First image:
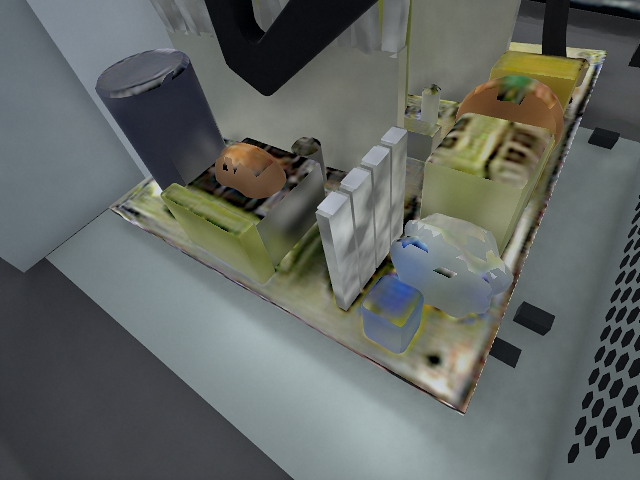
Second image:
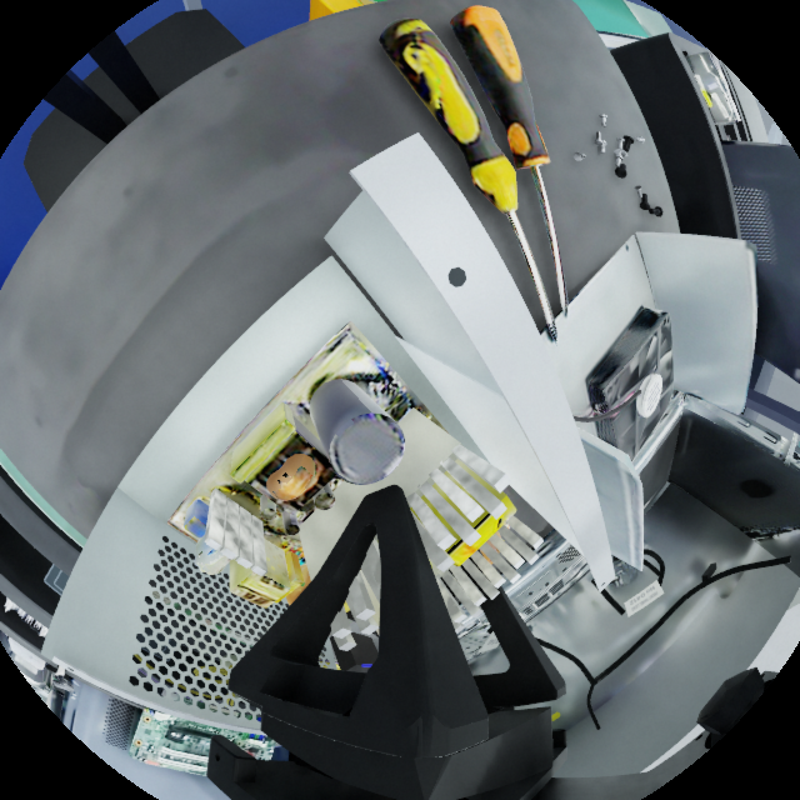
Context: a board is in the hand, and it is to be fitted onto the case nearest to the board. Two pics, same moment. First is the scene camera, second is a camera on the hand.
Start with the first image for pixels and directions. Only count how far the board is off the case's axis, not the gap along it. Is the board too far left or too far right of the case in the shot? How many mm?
Right, 6 mm
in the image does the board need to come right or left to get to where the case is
left
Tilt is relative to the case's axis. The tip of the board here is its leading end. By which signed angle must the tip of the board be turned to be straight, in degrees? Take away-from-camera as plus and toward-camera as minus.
+3.0°
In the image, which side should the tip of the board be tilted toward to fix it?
Left
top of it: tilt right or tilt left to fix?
right
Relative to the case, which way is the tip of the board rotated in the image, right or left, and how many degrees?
Right, 3.8 degrees
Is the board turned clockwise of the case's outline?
No.
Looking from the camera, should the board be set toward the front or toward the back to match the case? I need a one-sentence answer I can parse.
It should be set toward the front.
